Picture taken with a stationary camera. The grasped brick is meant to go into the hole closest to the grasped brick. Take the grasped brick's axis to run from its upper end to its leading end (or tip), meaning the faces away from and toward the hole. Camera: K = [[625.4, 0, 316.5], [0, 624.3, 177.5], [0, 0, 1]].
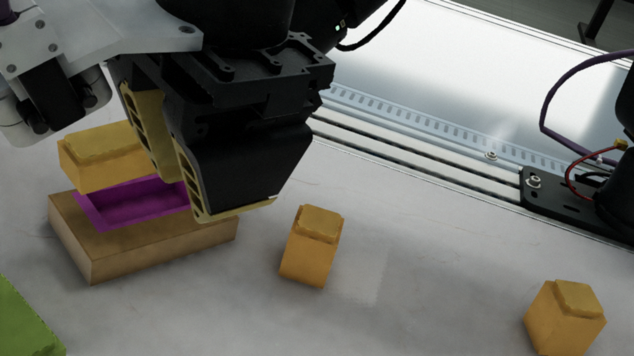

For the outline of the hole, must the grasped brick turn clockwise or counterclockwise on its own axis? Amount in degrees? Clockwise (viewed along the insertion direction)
clockwise, 0.2°

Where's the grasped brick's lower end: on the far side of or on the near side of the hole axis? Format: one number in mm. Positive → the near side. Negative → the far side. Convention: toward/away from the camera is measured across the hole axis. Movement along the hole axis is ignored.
10.4

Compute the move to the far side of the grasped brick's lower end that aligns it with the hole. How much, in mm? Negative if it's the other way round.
10.4

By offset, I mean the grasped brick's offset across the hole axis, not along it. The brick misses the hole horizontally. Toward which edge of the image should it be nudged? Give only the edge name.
right

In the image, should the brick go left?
No

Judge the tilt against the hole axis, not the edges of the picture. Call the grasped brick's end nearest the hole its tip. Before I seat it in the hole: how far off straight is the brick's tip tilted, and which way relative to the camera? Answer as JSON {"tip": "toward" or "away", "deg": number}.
{"tip": "away", "deg": 1.7}

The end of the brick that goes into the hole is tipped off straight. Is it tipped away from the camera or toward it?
away

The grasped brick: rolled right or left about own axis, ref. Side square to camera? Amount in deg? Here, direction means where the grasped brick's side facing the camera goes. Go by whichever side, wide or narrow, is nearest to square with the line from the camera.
right, 23.5°

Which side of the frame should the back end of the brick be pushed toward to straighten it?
Right
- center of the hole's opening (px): (145, 197)
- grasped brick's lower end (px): (121, 165)
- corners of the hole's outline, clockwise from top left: (85, 193), (176, 173), (201, 201), (108, 226)
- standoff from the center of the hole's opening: 32.0 mm
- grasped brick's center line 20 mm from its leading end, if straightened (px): (123, 138)
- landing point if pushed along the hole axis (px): (118, 205)
